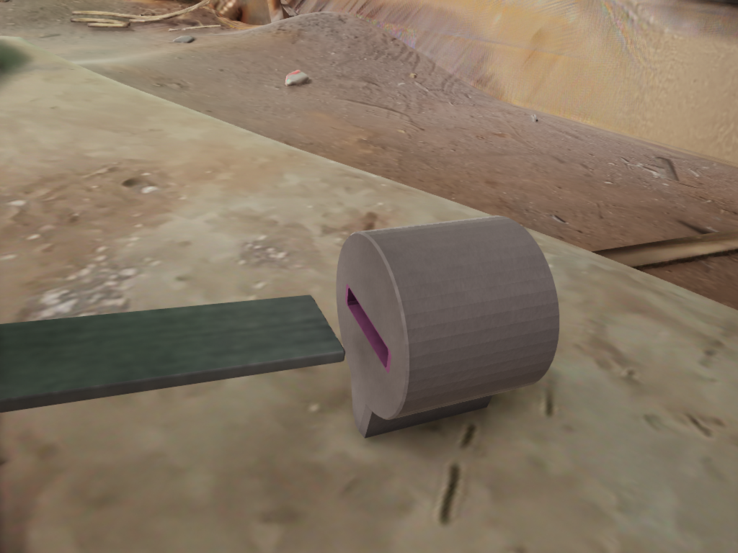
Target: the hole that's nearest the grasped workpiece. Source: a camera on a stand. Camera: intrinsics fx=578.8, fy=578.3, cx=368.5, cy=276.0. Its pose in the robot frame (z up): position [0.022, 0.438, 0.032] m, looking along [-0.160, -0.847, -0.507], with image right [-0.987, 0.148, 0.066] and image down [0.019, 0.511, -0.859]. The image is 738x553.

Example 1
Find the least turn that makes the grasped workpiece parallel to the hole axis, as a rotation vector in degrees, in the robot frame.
[-1, 5, -2]

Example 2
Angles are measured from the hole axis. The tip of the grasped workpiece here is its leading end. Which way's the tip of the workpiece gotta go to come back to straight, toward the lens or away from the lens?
Toward

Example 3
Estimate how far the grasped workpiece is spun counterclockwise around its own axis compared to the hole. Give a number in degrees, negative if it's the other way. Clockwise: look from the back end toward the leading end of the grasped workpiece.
1

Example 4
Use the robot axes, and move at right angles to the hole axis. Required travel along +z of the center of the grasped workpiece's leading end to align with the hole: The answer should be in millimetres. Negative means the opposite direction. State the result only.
-0.9

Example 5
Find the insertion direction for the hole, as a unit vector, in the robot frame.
[-0.97, -0.23, 0.00]

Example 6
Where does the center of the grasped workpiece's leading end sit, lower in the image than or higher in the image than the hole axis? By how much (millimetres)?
1.5 mm higher

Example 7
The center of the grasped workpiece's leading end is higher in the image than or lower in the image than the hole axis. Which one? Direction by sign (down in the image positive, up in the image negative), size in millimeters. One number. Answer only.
-1.5

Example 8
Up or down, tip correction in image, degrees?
Up 3°

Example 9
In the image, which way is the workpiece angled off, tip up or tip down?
Tip down
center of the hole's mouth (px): [366, 325]
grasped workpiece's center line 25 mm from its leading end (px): [220, 338]
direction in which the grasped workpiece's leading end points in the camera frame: [0.90, -0.08, 0.42]
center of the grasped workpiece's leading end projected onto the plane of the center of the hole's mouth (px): [364, 319]
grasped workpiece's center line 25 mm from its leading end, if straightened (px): [220, 344]
